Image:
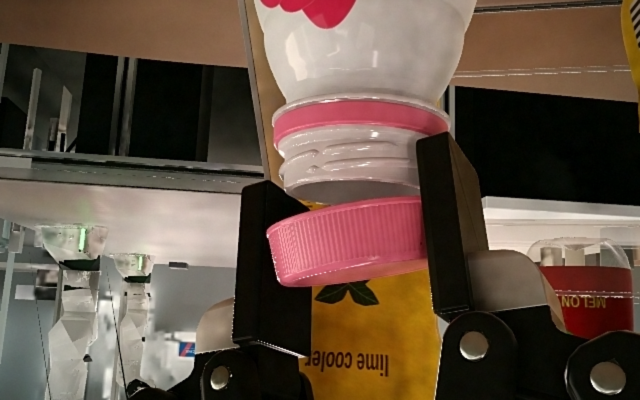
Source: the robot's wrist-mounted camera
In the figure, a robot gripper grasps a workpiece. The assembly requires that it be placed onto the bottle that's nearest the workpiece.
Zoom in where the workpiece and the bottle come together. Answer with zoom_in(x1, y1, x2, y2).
zoom_in(180, 50, 450, 320)
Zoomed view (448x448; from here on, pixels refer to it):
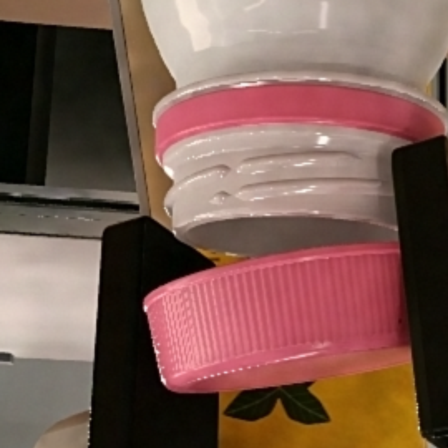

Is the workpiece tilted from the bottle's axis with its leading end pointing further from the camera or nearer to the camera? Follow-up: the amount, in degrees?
1° further

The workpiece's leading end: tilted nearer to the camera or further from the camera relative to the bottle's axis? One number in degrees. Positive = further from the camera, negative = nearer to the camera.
1

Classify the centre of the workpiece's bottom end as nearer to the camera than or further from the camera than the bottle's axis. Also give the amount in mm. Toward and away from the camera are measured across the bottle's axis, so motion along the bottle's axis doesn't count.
5 mm nearer

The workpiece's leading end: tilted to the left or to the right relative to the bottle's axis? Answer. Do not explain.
left

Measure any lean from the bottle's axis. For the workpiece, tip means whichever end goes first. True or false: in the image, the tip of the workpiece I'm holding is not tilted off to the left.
False
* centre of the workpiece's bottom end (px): (296,281)
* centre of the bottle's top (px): (296,240)
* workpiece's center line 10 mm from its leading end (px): (308,355)
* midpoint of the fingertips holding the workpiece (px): (294,202)
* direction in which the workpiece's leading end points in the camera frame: [-0.14, -0.97, 0.22]
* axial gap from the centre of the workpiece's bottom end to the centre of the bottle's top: 7 mm
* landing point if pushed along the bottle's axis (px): (298,233)
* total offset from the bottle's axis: 5 mm
